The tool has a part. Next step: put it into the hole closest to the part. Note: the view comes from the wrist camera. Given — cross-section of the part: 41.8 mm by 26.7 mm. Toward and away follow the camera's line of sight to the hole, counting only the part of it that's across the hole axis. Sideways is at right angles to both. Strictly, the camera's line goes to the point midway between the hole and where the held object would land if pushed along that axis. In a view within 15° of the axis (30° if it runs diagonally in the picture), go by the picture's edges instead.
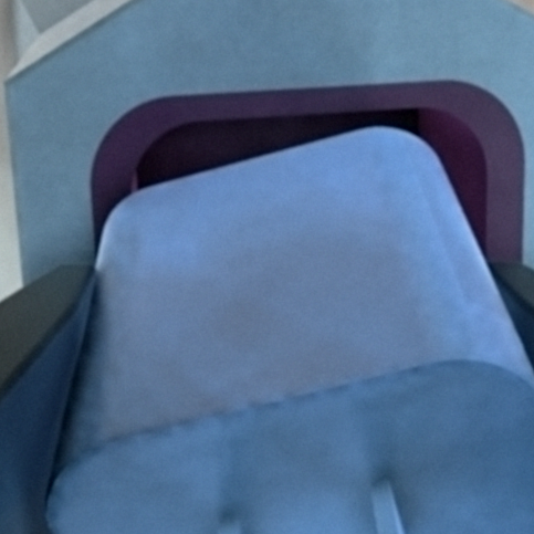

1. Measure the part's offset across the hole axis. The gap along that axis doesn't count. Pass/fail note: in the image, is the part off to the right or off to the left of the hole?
Off to the left

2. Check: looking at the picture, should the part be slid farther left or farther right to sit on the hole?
Farther right

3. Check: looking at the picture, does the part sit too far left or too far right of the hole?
Too far left

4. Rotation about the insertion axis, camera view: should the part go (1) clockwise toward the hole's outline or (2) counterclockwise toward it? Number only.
1

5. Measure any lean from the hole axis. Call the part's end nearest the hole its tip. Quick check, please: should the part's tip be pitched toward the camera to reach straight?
No

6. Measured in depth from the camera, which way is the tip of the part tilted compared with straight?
Toward the camera

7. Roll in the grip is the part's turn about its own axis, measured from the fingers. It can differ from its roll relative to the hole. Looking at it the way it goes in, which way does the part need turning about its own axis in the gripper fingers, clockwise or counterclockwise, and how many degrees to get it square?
17° clockwise

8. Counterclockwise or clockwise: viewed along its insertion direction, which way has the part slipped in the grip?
It has slipped counterclockwise in the grip.

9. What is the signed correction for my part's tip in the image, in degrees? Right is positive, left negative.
-9°

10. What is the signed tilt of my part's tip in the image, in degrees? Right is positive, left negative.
9°
